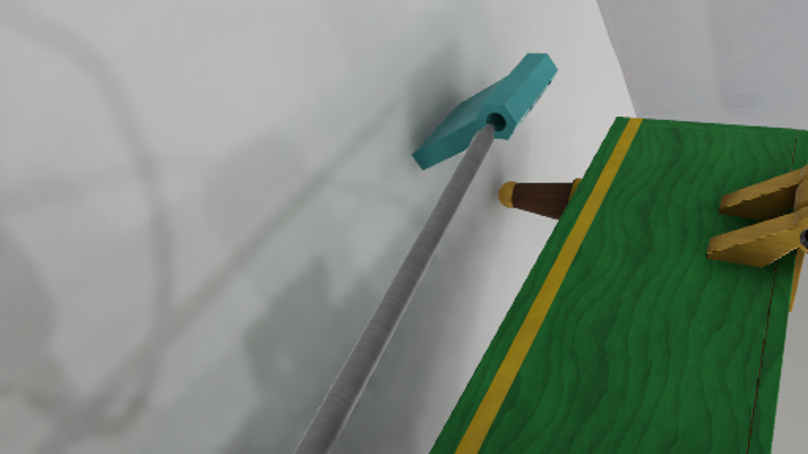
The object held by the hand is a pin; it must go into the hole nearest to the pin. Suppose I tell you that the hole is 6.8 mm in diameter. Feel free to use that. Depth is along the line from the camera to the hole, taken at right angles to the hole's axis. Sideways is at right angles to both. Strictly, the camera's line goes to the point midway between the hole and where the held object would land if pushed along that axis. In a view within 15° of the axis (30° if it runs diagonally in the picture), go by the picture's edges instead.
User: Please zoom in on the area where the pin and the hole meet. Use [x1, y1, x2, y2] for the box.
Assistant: [400, 50, 560, 210]
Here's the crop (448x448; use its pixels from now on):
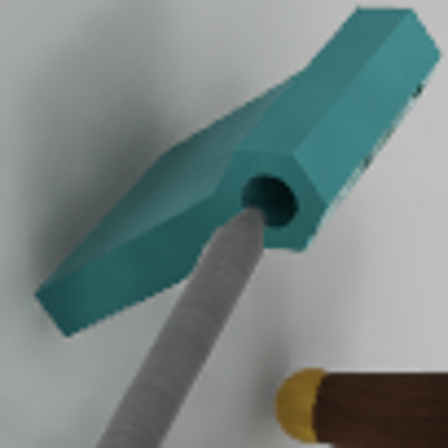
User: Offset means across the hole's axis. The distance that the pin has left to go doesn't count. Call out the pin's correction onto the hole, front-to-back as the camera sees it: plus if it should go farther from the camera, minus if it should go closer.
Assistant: +2.7 mm
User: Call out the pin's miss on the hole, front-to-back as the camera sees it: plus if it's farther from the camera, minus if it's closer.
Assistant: -2.7 mm
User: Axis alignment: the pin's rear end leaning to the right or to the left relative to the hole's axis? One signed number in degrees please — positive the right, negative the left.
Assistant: 6
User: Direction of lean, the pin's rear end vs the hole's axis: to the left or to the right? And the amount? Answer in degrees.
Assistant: right, 6 deg
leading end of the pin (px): (254, 215)
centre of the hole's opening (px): (269, 201)
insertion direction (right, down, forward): [0.48, -0.58, 0.66]
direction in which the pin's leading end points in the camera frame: [0.38, -0.63, 0.68]
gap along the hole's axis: 7.2 mm
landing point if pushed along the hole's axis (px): (279, 184)
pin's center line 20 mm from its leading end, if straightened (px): (180, 307)
